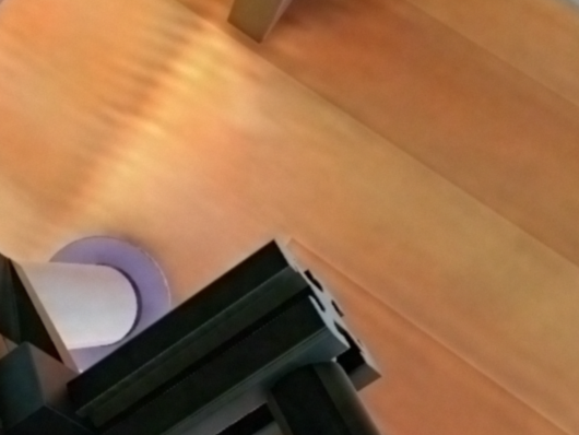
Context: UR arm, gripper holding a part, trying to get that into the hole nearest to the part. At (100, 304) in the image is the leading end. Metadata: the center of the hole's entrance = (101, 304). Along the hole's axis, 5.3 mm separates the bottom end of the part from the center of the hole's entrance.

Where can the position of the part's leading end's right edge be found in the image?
(137, 305)
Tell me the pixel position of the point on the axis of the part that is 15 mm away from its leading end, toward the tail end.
(70, 305)
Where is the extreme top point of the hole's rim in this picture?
(100, 262)
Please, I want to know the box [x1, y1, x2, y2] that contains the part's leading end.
[65, 265, 137, 345]
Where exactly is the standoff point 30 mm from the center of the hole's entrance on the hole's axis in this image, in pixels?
(89, 310)
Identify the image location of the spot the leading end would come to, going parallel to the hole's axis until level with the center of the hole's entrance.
(102, 303)
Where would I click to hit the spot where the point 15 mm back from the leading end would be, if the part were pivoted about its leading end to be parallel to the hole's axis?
(95, 308)
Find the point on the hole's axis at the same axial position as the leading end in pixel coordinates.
(99, 305)
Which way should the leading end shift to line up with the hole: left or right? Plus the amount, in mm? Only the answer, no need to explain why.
0.3 mm left
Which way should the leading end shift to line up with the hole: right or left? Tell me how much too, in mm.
0.3 mm left
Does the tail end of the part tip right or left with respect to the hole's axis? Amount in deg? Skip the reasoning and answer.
17.7° left
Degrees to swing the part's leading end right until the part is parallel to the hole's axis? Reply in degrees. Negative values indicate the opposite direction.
-17.7
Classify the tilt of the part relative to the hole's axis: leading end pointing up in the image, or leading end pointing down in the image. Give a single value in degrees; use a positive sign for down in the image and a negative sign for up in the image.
1.4
